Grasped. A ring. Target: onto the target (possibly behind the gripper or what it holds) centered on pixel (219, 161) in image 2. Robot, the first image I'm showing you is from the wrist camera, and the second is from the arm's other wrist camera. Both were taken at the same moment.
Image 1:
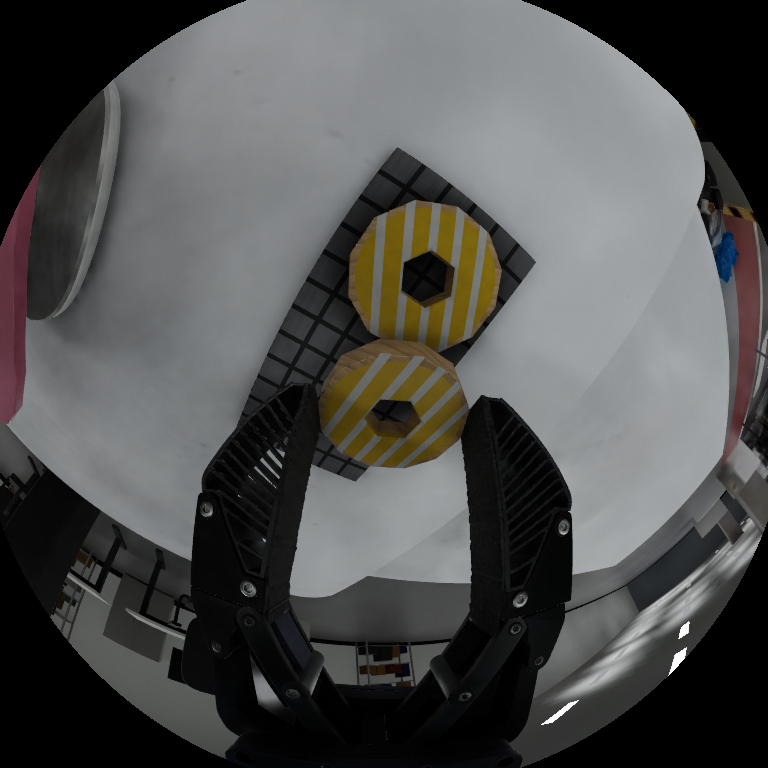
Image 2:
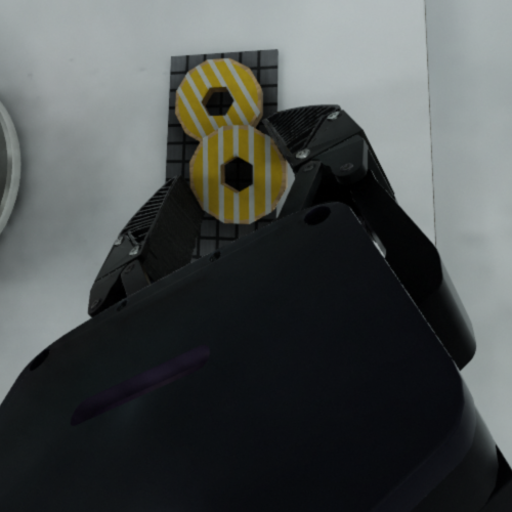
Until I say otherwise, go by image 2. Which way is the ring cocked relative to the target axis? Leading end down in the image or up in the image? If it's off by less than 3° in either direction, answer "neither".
Up

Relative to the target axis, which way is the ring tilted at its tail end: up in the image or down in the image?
Down

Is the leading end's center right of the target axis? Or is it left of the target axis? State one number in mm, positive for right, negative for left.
16

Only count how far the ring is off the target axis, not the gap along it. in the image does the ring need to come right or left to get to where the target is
left

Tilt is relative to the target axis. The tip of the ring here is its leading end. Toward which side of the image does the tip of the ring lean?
Right

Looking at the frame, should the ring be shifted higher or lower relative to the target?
Higher

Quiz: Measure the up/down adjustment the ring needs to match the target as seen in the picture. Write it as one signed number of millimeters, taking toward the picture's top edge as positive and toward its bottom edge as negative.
+10 mm

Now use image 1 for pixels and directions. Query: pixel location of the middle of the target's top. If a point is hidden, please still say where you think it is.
(370, 349)

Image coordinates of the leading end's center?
(393, 402)

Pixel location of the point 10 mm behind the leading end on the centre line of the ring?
(393, 419)

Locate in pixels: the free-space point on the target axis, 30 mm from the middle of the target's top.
(373, 386)

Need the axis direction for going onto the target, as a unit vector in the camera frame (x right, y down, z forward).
[-0.08, -0.49, 0.87]

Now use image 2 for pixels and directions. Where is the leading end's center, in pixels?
(240, 173)

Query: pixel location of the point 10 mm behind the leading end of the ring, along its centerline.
(236, 174)

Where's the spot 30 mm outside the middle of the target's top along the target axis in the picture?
(207, 154)

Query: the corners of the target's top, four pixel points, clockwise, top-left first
(170, 55), (278, 48), (276, 283), (160, 274)

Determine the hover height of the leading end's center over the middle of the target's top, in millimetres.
15 mm

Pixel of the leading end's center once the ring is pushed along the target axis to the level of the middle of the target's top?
(244, 176)

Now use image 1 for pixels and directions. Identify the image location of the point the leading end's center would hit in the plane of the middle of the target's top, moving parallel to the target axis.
(389, 384)

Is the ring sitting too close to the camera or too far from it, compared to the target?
Too far

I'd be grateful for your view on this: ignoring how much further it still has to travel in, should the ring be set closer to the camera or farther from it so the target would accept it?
closer
